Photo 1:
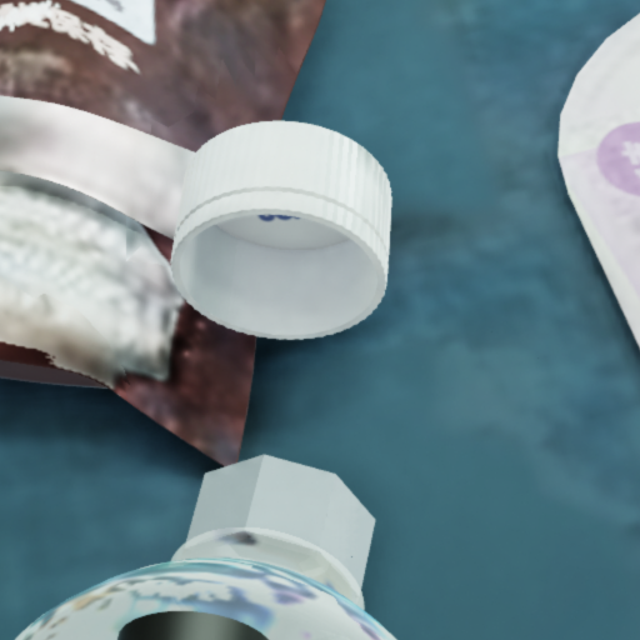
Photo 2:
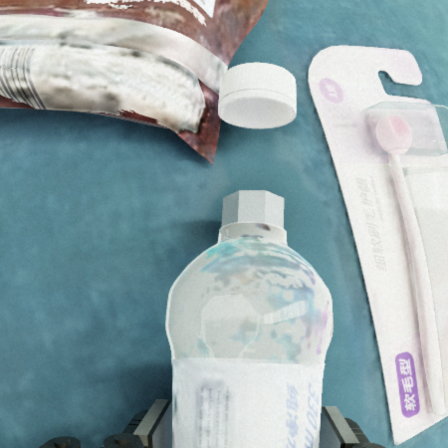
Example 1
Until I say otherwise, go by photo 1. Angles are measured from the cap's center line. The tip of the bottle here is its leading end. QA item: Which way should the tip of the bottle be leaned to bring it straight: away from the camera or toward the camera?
The tip should be leaned 8° toward the camera.
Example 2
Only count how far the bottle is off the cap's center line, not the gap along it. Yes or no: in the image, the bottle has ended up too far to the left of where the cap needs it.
No
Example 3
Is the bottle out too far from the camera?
Yes
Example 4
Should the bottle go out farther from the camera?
No
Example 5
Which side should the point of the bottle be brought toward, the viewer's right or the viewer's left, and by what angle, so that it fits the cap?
The viewer's left, 6°
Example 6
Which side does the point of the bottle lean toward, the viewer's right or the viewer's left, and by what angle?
The viewer's right, 6°
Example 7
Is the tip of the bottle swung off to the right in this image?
Yes.
